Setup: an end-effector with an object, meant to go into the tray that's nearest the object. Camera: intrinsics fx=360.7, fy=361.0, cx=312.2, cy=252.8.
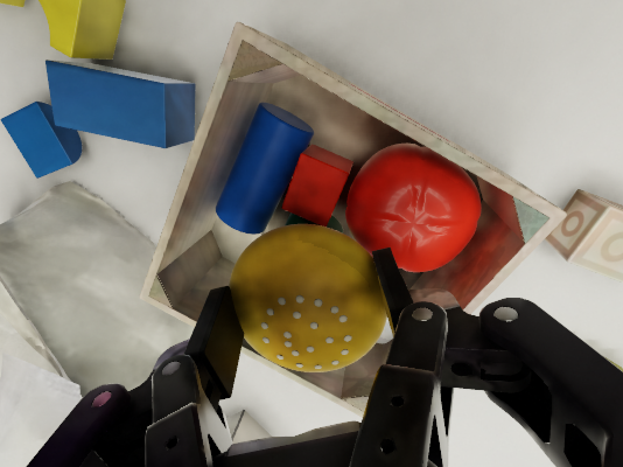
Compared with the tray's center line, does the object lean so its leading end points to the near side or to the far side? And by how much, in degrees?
0 deg

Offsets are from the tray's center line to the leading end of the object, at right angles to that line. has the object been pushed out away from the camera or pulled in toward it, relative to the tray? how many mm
pushed out away from the camera, 14 mm

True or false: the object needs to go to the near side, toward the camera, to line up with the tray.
True
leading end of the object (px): (309, 294)
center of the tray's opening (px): (317, 262)
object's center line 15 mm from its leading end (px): (302, 314)
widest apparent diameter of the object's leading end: 153 px
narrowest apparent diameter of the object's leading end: 129 px
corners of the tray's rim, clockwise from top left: (242, 34), (549, 218), (366, 413), (148, 295)
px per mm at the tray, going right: 2.4
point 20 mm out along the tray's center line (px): (308, 286)
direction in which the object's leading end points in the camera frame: [0.18, -0.42, 0.89]
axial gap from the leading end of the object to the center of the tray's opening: 0.003 m
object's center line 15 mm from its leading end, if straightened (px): (302, 314)
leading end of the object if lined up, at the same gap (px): (316, 266)
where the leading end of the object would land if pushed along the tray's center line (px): (310, 290)
